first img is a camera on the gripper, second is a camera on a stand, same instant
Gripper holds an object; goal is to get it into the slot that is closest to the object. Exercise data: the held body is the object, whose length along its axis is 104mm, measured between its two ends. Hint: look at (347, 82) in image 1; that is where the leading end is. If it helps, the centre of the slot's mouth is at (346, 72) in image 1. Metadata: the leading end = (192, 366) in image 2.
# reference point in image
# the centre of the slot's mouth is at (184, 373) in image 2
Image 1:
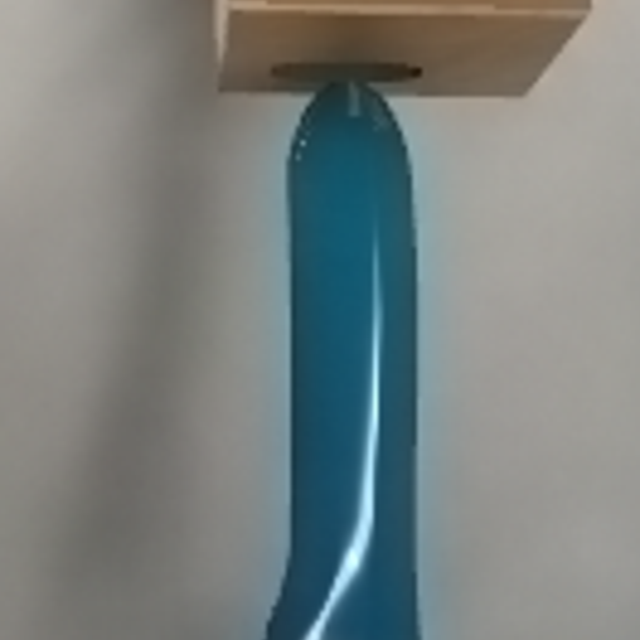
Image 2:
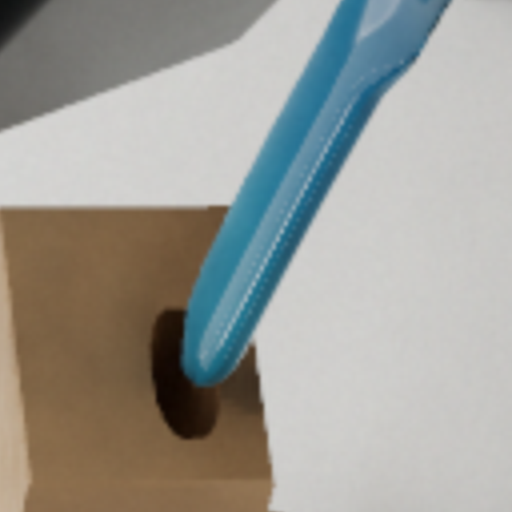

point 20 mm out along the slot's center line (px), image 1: (351, 283)
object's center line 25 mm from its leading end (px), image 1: (351, 349)
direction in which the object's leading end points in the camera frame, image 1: [-0.01, -1.00, -0.04]
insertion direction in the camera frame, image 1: [-0.02, -0.99, 0.16]
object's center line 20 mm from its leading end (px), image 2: (266, 226)
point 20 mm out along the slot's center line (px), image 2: (214, 233)
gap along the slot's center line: 0.8 mm
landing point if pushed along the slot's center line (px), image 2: (191, 371)
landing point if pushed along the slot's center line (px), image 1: (347, 74)
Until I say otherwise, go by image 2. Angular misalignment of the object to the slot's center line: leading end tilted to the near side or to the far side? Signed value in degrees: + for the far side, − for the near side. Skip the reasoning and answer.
-4
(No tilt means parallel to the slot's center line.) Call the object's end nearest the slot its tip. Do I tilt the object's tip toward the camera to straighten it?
No.
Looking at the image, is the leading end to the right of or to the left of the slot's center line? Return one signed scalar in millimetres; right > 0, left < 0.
0.6
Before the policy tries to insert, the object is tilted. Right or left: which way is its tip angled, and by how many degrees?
Left, 11 degrees
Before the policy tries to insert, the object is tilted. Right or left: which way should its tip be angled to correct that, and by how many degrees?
Right, 11 degrees
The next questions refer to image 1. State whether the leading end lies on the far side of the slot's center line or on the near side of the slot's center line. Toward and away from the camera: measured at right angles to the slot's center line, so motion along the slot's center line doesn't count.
far side
